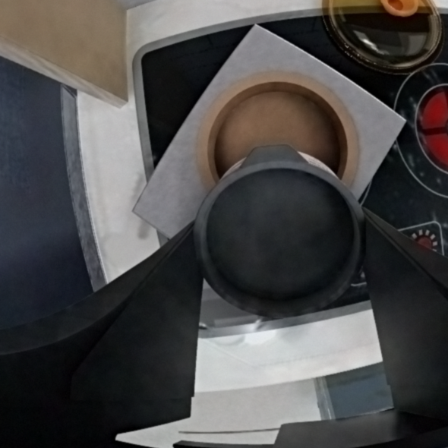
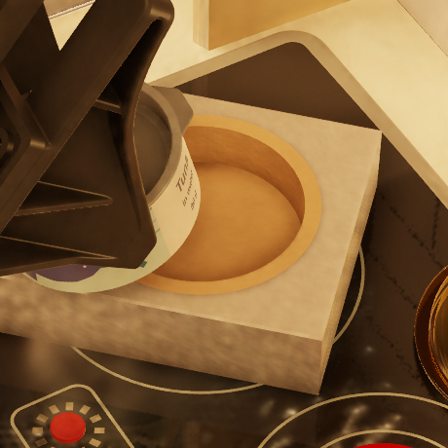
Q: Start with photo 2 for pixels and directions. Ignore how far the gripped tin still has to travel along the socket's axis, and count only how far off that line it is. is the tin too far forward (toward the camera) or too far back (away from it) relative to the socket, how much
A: too far forward, 11 mm
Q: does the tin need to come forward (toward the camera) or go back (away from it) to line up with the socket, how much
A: back, 11 mm
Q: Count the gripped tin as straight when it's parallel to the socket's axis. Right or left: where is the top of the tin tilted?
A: left
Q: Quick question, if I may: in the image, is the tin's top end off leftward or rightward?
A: It is off 14° leftward.
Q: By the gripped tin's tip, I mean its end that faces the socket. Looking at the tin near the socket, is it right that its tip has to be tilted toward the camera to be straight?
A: Yes
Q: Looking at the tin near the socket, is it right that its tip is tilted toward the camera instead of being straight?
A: No
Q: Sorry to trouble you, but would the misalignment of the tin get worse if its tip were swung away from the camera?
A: Yes
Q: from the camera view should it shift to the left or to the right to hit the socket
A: to the right
